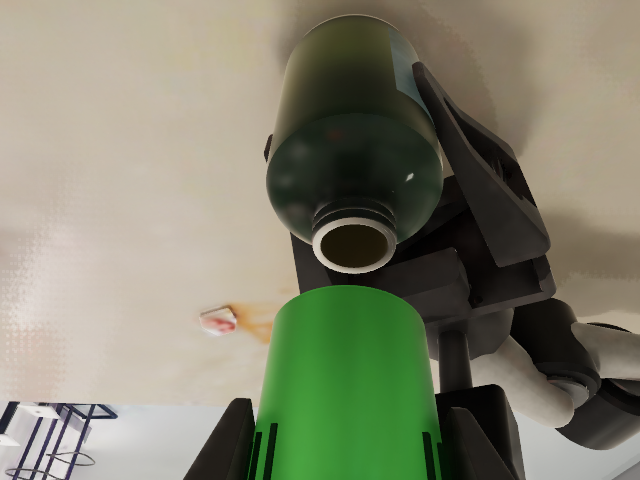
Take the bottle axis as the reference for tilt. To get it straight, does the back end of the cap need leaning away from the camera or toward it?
Away from the camera
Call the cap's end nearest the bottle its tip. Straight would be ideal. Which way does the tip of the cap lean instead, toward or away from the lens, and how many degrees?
Away from the lens, 6°
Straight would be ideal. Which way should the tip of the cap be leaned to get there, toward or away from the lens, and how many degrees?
Toward the lens, 6°
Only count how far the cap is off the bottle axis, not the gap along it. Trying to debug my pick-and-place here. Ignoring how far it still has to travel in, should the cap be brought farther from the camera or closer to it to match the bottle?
Farther
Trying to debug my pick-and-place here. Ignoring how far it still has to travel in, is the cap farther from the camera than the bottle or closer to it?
Closer
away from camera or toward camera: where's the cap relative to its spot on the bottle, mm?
toward camera, 6.4 mm
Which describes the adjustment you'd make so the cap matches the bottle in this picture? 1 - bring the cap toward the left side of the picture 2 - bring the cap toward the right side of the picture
2
